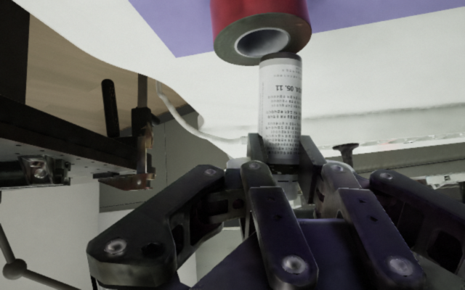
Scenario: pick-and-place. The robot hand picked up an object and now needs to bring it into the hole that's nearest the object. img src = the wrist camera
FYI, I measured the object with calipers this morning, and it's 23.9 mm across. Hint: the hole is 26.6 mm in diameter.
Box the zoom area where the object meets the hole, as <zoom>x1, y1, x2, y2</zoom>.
<zoom>160, 0, 380, 220</zoom>
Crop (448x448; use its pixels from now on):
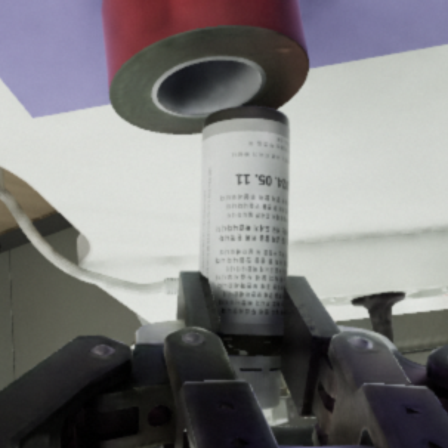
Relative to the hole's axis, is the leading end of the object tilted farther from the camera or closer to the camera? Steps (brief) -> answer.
If it were straight, the object would be seen about 64° from end-on
It's seen about 71° from end-on
Its back end leans 71 - 64 = 7° farther from the camera, so its leading end points closer to the camera
Final answer: Closer
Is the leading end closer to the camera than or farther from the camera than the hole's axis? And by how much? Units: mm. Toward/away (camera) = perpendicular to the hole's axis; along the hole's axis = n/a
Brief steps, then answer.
Leading end at [245, 119], hole at [208, 89]
Gap along the axis ≈ 4.2 mm
Pushed straight in, it lands at [244, 104]
Its miss has a component of 21.0 px farther from the camera
Scale that way ≈ 1.83 px/mm
Offset = 21.0 / 1.83 = 11.5 mm
Final answer: Farther, 11.5 mm
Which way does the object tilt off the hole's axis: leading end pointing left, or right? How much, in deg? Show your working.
Leading end at [245, 119]
50 mm back along its center line: [241, 300]
If it were straight, that would be at [268, 296]
The difference has a component of 27.1 px left
At about 3.82 px/mm, that's 27.1 / 3.82 = 7.1 mm
Its back end leans asin(7.1 / 50) = 8° that way, so its leading end points right
Final answer: Right, 8°
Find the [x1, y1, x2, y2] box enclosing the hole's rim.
[157, 60, 259, 115]
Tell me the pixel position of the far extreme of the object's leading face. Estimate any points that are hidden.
[247, 132]
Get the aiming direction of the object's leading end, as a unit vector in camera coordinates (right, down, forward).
[0.03, -1.00, 0.04]
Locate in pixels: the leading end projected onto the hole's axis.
[210, 104]
